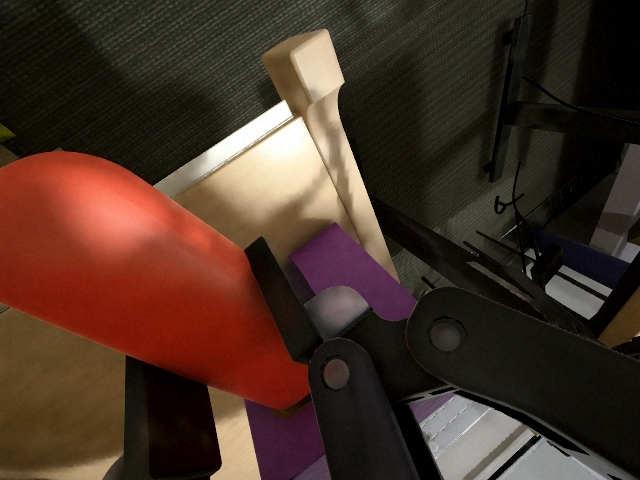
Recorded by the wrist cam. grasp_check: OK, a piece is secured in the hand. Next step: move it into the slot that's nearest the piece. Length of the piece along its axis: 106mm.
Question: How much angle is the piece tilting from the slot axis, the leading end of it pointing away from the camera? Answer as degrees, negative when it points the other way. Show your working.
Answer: If it were straight, the piece would be seen about 32° from end-on
It's seen about 37° from end-on
Its rear end leans 37 - 32 = 5° further from the camera, so its leading end points nearer to the camera
Final answer: -5
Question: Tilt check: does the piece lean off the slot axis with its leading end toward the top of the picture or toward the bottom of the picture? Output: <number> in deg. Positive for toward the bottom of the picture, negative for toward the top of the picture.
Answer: -4
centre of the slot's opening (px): (313, 367)
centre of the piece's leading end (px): (308, 365)
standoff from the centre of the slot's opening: 3.9 mm
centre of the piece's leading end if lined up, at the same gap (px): (309, 364)
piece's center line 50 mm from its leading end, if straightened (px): (234, 312)
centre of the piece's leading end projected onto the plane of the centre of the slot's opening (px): (312, 368)
